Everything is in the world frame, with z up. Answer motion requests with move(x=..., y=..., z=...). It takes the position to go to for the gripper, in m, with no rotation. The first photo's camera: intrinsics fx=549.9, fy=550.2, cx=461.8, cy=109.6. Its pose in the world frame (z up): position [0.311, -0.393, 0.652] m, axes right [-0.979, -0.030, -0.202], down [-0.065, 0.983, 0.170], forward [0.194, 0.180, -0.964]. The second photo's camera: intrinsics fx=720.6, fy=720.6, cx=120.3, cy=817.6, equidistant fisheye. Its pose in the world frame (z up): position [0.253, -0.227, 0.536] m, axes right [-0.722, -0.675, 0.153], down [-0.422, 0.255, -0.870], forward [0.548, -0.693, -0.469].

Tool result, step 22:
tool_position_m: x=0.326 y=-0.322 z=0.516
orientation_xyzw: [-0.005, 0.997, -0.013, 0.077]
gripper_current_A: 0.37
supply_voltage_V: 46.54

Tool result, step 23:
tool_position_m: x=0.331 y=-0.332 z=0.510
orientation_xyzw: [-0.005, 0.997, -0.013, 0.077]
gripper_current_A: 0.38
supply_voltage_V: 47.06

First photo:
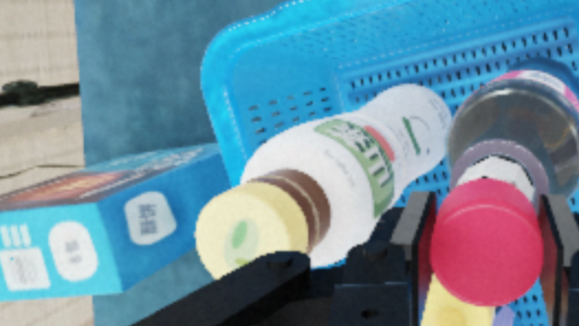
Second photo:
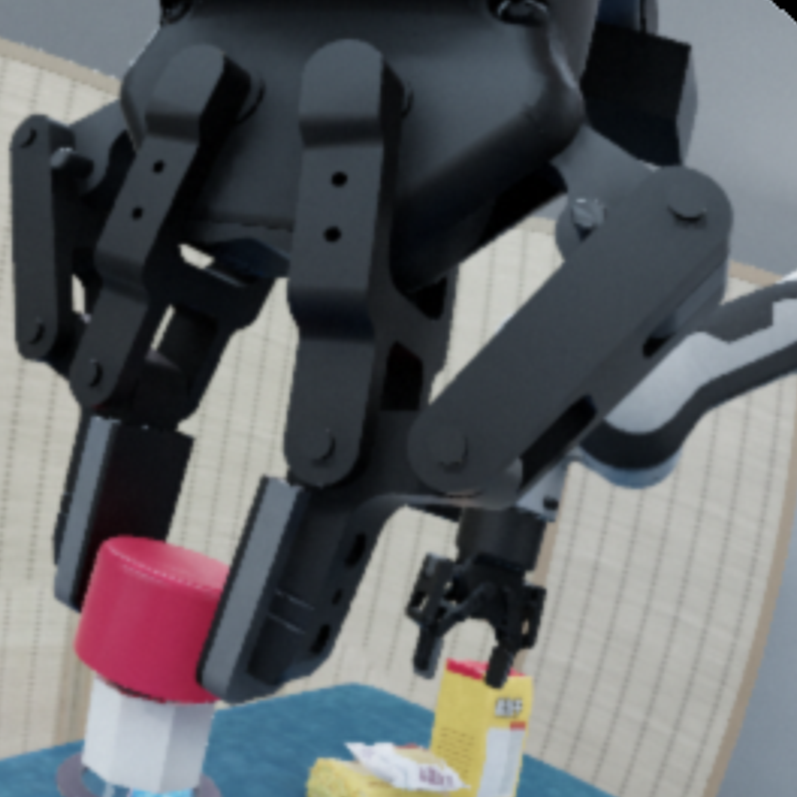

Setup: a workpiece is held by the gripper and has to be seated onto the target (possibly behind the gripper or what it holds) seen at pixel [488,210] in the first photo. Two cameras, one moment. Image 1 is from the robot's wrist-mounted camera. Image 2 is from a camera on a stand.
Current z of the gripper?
0.510 m
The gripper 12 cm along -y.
move(x=0.331, y=-0.452, z=0.510)
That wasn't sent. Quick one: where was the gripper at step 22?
x=0.326 y=-0.322 z=0.516
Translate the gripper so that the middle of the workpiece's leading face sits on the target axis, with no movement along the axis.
move(x=0.331, y=-0.336, z=0.510)
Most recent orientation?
[-0.005, 0.997, -0.013, 0.077]
